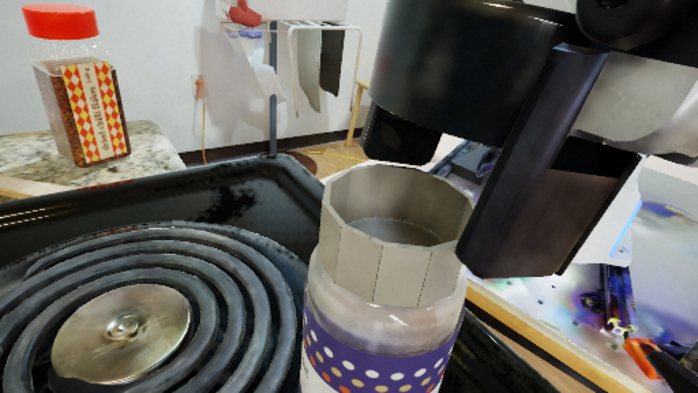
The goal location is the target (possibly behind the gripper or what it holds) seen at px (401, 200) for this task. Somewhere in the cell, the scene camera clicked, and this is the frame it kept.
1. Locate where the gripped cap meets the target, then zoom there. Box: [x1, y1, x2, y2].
[250, 0, 630, 380]
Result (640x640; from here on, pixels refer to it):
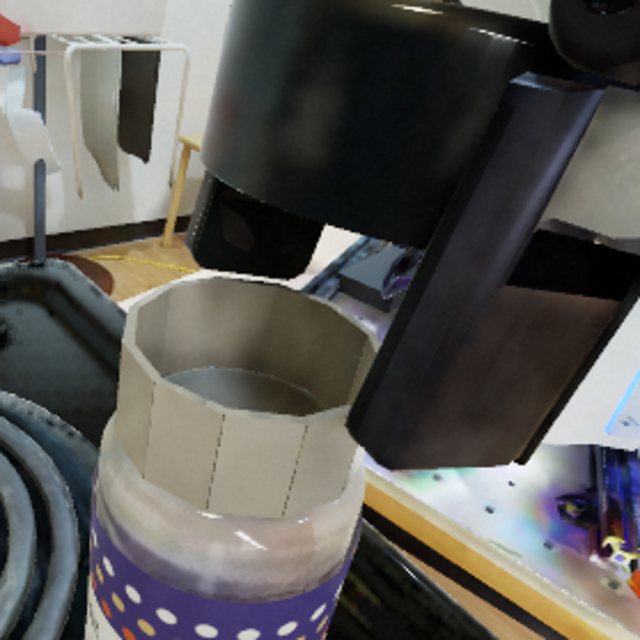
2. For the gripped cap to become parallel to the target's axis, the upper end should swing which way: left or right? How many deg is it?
left, 5°
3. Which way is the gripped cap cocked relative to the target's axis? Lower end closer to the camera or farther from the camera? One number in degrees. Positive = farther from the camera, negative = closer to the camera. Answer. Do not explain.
-4
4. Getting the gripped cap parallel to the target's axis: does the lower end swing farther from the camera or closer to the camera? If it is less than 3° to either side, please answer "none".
farther
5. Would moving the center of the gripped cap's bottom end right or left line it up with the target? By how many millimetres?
left, 10.4 mm
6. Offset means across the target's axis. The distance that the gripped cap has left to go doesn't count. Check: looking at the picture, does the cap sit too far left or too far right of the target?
Too far right
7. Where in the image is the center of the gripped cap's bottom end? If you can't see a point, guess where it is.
x=369, y=197
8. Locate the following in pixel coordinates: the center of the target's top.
x=255, y=337
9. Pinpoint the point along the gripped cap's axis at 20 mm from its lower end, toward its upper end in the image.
x=431, y=23
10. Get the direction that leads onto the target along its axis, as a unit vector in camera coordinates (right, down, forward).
[-0.10, 0.85, 0.52]
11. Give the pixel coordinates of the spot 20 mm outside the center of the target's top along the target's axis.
x=282, y=207
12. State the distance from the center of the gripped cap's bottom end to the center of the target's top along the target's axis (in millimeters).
23.4 mm
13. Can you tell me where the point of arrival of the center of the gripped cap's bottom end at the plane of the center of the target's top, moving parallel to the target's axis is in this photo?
x=326, y=353
